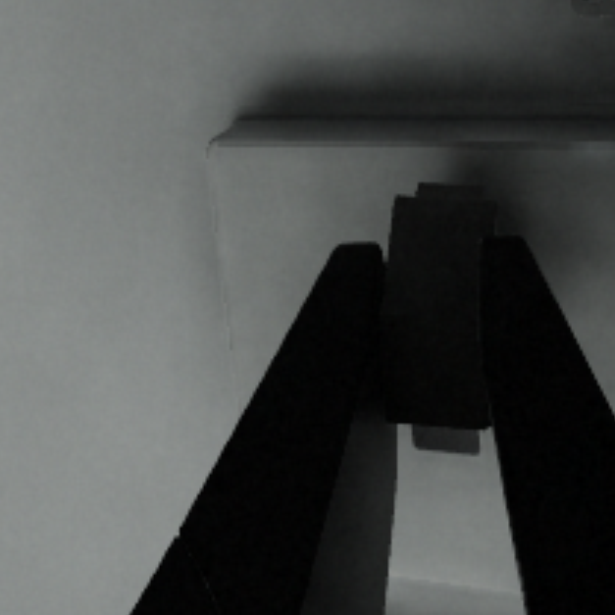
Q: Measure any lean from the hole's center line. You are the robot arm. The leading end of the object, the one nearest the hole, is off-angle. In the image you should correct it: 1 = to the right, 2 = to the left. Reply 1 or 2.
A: 1

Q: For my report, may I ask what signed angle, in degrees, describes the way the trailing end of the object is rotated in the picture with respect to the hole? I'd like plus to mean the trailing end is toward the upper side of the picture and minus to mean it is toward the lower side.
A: +3.0°

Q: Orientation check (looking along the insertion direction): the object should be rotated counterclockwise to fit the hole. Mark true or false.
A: True

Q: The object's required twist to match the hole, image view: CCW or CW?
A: CCW

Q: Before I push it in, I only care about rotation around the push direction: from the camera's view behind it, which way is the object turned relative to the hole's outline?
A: Clockwise

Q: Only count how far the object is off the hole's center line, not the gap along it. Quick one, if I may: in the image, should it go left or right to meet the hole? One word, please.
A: left

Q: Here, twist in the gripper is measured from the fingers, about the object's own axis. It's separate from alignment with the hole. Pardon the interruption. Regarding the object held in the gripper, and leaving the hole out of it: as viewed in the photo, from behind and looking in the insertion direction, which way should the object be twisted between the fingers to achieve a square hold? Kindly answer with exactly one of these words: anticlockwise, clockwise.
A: anticlockwise

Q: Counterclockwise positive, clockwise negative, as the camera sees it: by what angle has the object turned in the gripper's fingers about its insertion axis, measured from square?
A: -6.4°

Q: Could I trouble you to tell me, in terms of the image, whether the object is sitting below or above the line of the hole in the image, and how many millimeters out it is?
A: Above, 12.0 mm

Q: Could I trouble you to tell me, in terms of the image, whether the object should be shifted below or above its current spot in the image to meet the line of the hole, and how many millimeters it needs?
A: Below, 12.0 mm

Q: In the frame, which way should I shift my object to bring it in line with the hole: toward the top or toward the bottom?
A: bottom
